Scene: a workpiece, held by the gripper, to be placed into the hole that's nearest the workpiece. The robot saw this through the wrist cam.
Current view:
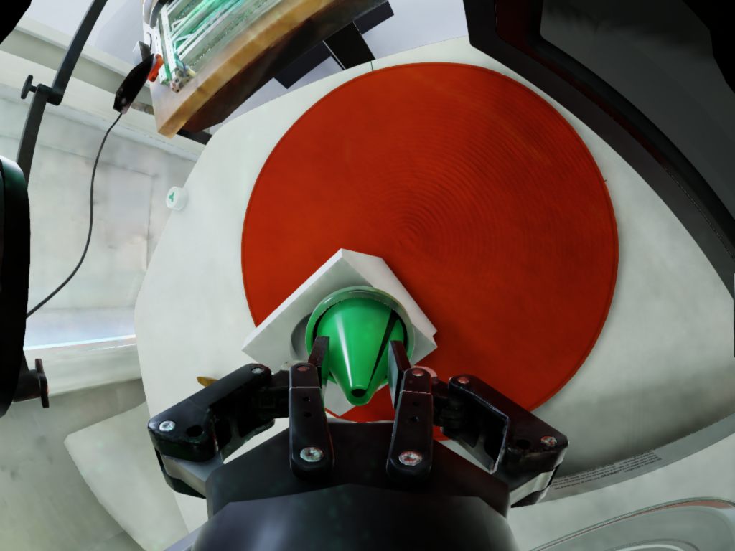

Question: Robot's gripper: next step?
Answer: Swing the workpiece's back end 5 degrees right and 12 degrees away from the camera, pivoting on its leading end. Shift the workpiece 14.4 mm left and 15.2 mm away from the camera. Then push it straight in.

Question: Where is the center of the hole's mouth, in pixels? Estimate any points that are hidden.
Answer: (339, 348)

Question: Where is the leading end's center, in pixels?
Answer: (360, 337)

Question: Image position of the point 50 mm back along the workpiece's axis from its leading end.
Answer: (358, 376)

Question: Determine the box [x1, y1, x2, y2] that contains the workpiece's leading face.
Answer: [307, 285, 413, 382]

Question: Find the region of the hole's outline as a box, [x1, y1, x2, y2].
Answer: [289, 305, 389, 384]

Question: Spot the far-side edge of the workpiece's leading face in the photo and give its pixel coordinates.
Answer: (362, 382)

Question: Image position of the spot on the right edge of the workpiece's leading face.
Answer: (413, 333)

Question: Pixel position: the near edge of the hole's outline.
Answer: (335, 305)

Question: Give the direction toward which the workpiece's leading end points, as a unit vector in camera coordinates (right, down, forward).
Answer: [-0.01, -0.23, 0.97]

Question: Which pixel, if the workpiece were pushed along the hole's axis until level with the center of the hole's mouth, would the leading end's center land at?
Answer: (359, 329)
